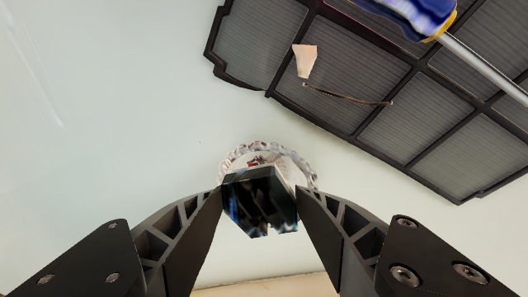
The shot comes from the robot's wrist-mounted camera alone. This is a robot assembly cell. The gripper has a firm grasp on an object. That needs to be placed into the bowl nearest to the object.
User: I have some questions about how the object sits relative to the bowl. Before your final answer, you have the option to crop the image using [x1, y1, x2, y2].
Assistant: [170, 80, 350, 260]
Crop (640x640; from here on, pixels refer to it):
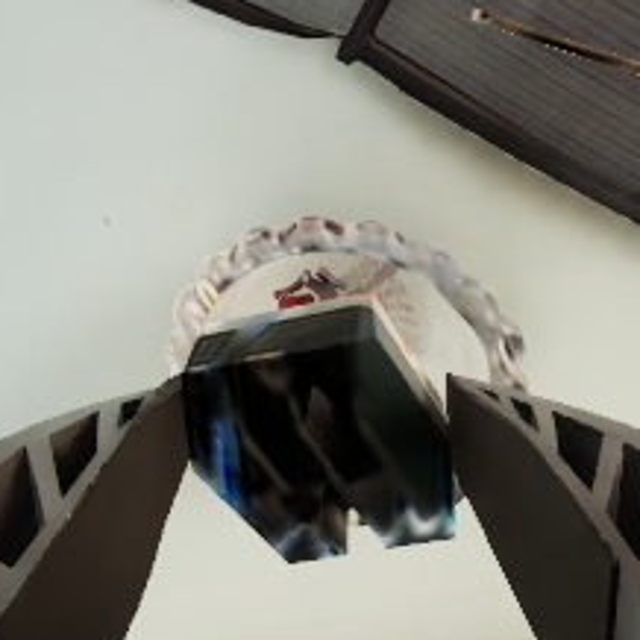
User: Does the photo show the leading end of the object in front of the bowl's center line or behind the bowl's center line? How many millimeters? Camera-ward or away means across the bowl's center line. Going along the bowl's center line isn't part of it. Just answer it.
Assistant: 13.3 mm in front
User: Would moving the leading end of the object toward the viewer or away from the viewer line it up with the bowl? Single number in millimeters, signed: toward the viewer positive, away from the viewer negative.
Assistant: -13.3
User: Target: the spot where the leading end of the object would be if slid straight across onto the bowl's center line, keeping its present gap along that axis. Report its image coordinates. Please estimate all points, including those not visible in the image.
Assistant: (324, 455)
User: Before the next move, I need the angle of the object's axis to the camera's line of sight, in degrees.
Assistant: 37
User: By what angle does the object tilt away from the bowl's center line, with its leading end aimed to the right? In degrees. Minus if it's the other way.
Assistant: -10
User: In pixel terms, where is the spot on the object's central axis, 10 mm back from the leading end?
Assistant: (327, 439)
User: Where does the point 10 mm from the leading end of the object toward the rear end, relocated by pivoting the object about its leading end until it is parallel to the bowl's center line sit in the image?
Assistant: (317, 442)
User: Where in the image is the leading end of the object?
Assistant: (326, 407)
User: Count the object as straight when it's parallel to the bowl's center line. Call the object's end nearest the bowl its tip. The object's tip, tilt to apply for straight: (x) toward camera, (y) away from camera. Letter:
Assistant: x
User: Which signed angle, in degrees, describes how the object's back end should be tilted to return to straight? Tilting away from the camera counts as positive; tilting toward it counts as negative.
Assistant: +6°
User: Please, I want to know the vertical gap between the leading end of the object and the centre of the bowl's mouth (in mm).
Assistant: 19.6
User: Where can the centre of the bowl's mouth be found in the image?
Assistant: (338, 395)
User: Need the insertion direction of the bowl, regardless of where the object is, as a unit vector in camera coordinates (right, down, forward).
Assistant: [0.16, -0.44, 0.89]
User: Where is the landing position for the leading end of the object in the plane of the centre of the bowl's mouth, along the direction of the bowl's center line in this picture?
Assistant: (341, 350)
